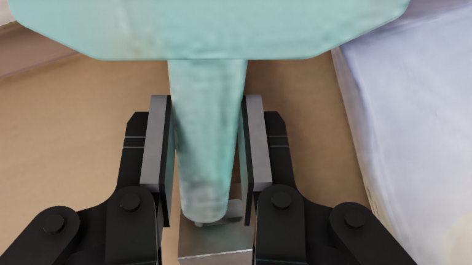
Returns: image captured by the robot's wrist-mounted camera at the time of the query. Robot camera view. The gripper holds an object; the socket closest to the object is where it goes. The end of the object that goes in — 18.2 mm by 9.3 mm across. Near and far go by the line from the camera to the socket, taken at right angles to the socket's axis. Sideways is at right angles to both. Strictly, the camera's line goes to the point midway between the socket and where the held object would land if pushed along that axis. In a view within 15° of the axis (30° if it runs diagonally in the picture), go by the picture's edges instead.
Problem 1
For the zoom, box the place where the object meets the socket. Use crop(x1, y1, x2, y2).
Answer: crop(90, 55, 300, 265)
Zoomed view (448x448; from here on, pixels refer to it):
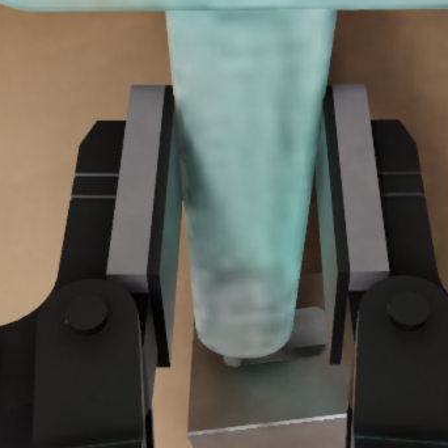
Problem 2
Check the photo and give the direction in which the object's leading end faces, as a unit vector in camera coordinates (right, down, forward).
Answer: [-0.05, 0.72, 0.69]
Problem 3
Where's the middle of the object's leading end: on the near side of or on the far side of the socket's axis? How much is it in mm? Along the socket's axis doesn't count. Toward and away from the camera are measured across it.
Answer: near side, 1.0 mm
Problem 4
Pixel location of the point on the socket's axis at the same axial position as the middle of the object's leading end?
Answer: (270, 326)
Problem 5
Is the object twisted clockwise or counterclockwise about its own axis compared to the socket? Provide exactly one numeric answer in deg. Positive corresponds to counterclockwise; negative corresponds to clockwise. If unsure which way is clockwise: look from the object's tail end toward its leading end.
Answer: 1
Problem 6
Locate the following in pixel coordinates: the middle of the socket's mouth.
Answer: (274, 336)
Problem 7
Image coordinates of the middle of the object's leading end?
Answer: (244, 342)
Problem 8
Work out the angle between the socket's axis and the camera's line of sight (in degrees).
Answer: 35°
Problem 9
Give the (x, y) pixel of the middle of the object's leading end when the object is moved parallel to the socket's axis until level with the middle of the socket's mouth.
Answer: (249, 351)
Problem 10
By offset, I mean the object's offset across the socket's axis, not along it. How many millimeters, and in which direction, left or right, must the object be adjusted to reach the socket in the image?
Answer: 5.7 mm, right
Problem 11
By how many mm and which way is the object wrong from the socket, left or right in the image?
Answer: 5.7 mm left
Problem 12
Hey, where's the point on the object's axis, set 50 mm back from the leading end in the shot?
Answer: (248, 149)
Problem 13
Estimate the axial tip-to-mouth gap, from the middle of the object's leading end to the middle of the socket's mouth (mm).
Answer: 3.4 mm
